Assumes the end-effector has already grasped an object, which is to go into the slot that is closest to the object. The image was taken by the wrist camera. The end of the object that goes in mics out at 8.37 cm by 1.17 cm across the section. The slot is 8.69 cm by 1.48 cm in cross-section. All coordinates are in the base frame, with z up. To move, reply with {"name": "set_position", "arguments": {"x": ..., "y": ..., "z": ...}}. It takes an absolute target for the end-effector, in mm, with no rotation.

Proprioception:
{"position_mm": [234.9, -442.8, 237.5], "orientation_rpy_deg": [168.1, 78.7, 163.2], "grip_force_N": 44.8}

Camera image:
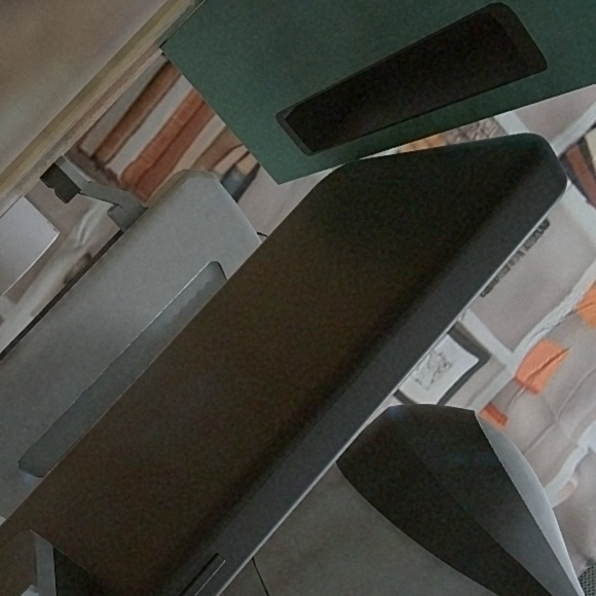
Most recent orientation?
[168.1, 78.7, 163.2]
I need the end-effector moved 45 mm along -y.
{"name": "set_position", "arguments": {"x": 234.9, "y": -487.8, "z": 237.5}}
